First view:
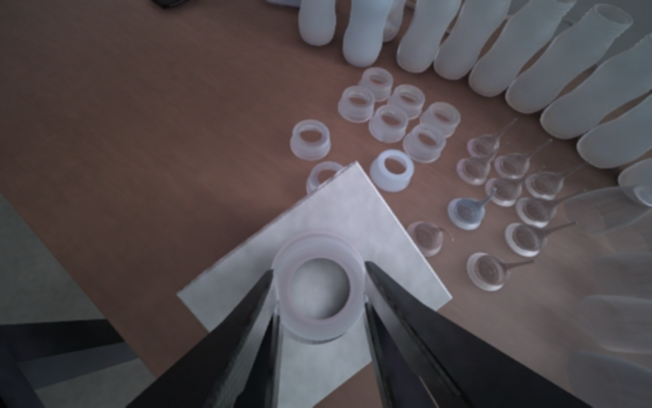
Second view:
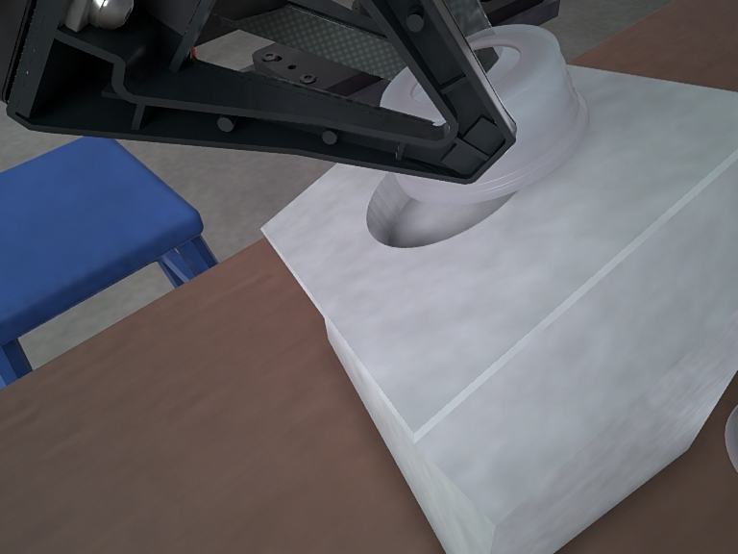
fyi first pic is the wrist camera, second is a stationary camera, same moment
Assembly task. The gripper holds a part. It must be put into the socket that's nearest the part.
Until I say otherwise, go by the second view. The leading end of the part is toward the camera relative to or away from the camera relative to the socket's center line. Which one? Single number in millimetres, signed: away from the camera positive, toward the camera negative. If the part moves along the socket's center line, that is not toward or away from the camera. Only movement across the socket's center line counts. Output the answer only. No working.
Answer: -4.6
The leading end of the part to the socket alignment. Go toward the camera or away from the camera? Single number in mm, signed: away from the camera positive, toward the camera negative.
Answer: 4.6
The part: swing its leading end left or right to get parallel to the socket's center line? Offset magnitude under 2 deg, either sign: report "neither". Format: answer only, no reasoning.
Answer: right
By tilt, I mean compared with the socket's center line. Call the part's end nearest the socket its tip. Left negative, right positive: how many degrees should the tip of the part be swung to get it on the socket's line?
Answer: 8.4°
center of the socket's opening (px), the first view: (316, 299)
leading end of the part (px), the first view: (318, 277)
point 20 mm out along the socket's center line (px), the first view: (318, 322)
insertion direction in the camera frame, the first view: [-0.09, -0.07, 0.99]
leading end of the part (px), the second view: (487, 143)
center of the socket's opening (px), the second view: (447, 176)
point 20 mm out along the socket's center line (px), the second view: (407, 111)
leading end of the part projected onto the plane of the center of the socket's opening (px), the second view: (496, 159)
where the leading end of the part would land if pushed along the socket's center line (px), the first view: (318, 273)
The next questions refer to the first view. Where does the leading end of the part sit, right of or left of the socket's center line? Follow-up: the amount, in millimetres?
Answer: 2.3 mm right
